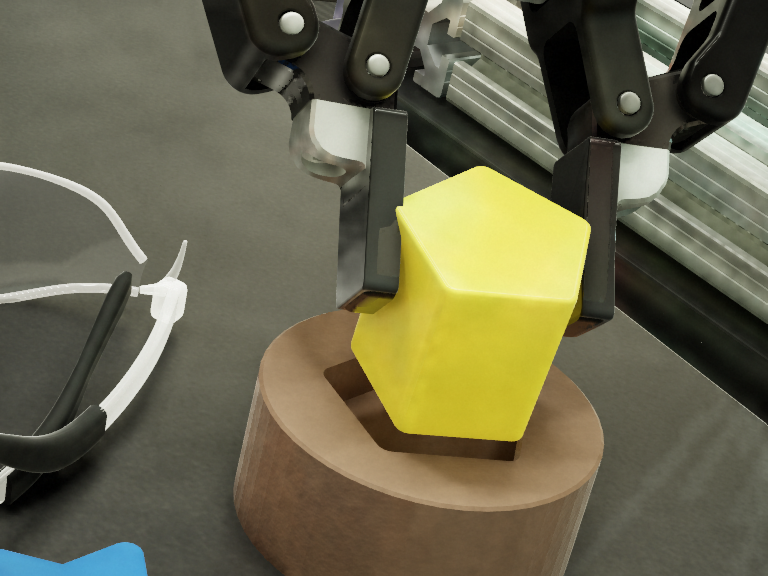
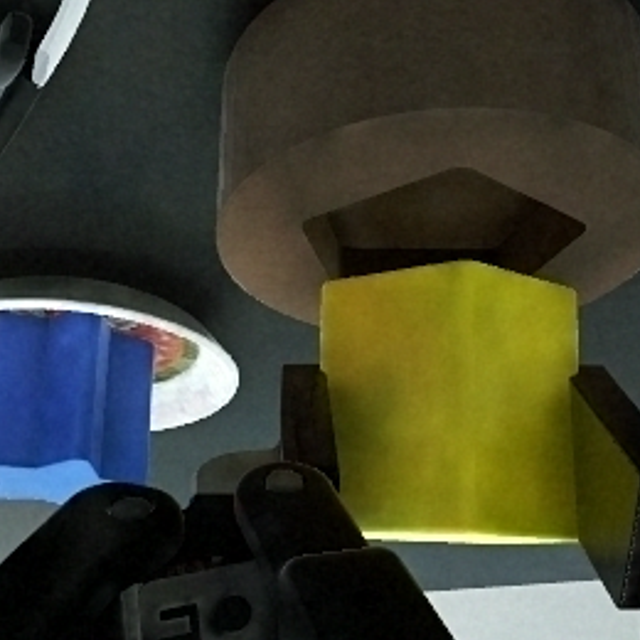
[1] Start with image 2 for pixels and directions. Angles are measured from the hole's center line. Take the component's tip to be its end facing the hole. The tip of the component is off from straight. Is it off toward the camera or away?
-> toward

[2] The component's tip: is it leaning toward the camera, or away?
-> toward

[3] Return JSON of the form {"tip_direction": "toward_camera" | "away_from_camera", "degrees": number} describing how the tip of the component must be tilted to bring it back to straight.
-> {"tip_direction": "away_from_camera", "degrees": 12}

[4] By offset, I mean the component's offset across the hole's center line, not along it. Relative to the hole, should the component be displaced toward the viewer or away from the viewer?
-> Toward the viewer

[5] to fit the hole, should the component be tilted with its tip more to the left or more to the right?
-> left

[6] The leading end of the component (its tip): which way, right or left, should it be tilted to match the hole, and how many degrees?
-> Left, 3°
